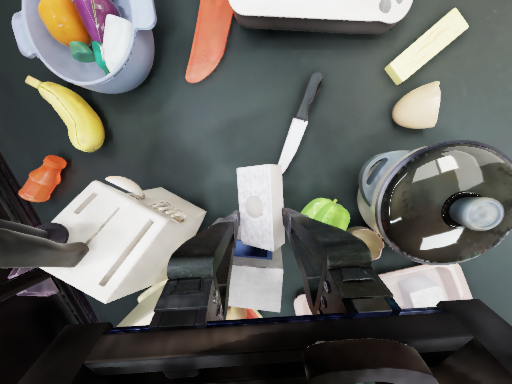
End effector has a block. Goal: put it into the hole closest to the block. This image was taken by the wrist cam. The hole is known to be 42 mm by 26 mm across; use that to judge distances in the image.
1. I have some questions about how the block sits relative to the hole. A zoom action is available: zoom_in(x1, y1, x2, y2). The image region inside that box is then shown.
zoom_in(200, 130, 340, 270)
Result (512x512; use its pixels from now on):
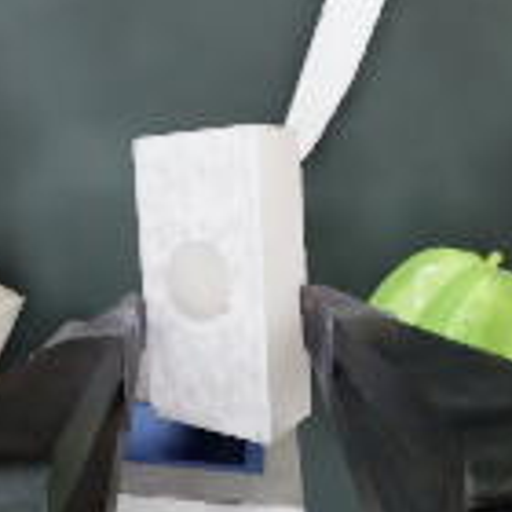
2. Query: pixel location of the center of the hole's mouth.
(165, 430)
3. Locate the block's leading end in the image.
(230, 414)
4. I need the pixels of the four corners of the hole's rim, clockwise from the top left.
(100, 401), (247, 414), (244, 466), (71, 450)
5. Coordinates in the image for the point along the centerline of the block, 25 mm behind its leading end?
(224, 318)
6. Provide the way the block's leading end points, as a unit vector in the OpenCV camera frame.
[0.06, 1.00, 0.08]
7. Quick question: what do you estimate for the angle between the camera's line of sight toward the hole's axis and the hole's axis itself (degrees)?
61
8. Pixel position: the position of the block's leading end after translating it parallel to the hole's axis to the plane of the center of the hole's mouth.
(229, 437)
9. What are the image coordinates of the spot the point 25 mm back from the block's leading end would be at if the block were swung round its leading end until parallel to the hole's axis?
(235, 321)
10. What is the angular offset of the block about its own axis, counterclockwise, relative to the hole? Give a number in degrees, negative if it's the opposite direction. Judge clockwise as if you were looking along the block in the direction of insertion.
-31
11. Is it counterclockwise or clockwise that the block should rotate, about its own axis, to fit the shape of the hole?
counterclockwise
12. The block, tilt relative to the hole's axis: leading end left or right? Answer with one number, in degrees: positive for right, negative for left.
6
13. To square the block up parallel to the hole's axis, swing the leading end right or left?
left
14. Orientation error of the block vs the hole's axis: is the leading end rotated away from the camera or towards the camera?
towards
